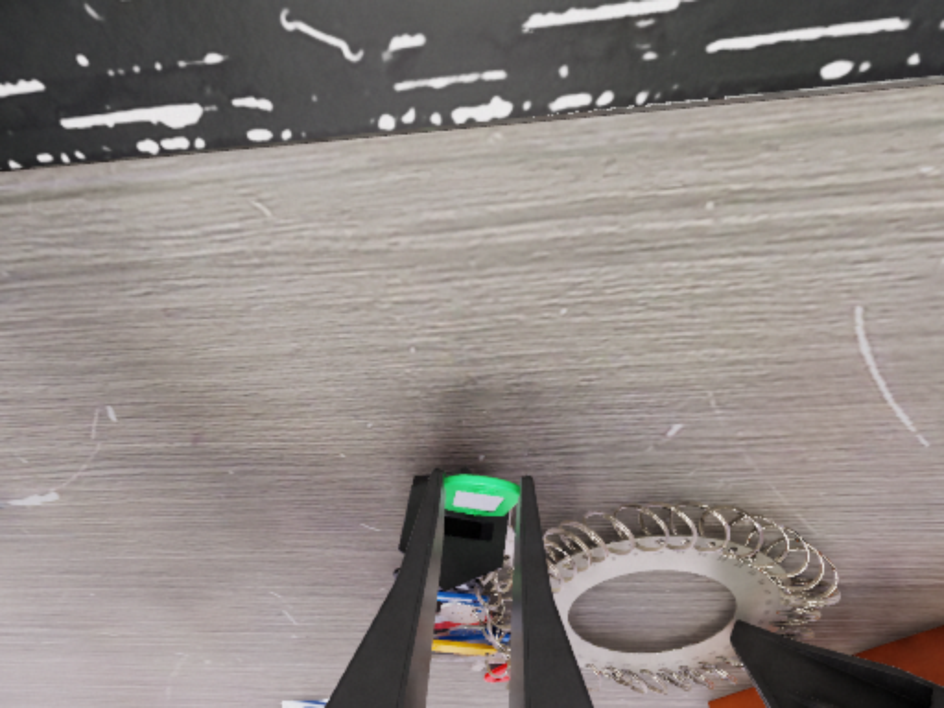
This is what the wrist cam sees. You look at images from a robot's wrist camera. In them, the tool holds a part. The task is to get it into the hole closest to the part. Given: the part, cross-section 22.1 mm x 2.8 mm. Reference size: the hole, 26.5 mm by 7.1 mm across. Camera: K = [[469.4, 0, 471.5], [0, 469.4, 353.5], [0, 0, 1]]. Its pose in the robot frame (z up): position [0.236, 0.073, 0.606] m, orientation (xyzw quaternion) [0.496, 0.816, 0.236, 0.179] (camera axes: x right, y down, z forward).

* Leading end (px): [471, 510]
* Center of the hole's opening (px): [456, 526]
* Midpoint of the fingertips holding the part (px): [485, 478]
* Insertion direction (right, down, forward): [-0.13, 0.34, 0.93]
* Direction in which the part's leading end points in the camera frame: [-0.08, 0.45, 0.89]

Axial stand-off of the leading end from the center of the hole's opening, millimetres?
Hard to tell from nearly end-on: probably 0 to 15 mm. A look from the side would settle it.
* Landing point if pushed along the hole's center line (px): [470, 510]

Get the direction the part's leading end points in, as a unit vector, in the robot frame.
[0.83, 0.29, -0.48]

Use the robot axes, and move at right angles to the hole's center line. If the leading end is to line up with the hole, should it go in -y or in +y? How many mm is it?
-y, 3 mm

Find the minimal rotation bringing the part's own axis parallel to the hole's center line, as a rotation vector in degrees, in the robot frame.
[-4, 5, -3]

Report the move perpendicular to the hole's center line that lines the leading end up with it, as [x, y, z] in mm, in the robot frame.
[4.3, -3.0, 4.8]

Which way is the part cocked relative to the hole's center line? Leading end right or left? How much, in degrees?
Right, 3°

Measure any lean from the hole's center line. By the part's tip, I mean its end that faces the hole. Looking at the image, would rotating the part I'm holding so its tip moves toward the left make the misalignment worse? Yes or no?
No

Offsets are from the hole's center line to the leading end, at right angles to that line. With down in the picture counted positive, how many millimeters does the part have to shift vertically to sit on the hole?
5 mm

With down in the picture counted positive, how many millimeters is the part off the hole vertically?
-5 mm

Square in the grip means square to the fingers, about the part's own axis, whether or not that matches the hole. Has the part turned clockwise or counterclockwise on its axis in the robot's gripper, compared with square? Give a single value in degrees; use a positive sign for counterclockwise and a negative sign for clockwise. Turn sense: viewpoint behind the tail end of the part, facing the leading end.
-2

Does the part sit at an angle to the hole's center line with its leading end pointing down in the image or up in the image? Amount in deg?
Down, 7°

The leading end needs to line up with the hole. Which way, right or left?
Left

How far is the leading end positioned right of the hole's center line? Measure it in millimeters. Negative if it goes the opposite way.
5
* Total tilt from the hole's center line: 7°
